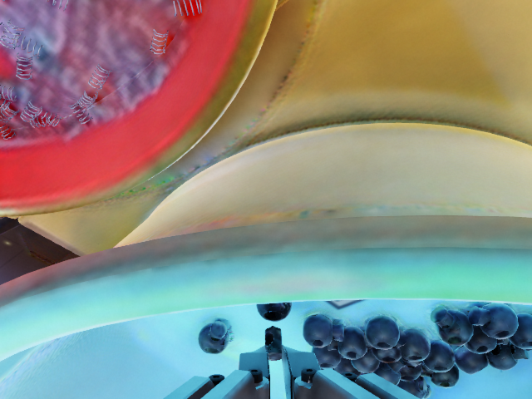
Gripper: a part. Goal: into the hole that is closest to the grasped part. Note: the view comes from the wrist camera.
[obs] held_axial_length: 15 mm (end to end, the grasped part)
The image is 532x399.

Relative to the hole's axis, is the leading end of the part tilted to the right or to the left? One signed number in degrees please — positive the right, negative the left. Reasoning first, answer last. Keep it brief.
Leading end at [272, 326]
10 mm back along its center line: [273, 346]
If it were straight, that would be at [271, 345]
The difference has a component of 2.0 px to the right
At about 2.06 px/mm, that's 2.0 / 2.06 = 1.0 mm
Its rear end leans asin(1.0 / 10) = 6° that way, so its leading end points to the left
=> -6

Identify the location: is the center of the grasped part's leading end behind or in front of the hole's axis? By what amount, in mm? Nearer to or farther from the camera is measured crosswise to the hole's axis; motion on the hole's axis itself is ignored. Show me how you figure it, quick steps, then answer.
Leading end at [272, 326], hole at [273, 315]
Gap along the axis ≈ 3.2 mm
Pushed straight in, it lands at [273, 321]
Its miss has a component of 5.1 px away from the viewer
Scale that way ≈ 0.97 px/mm
Offset = 5.1 / 0.97 = 5.3 mm
=> behind, 5.3 mm
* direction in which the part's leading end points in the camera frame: [-0.02, -0.73, 0.68]
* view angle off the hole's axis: 62°
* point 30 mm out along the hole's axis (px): [269, 376]
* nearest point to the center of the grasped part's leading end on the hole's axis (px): [272, 321]
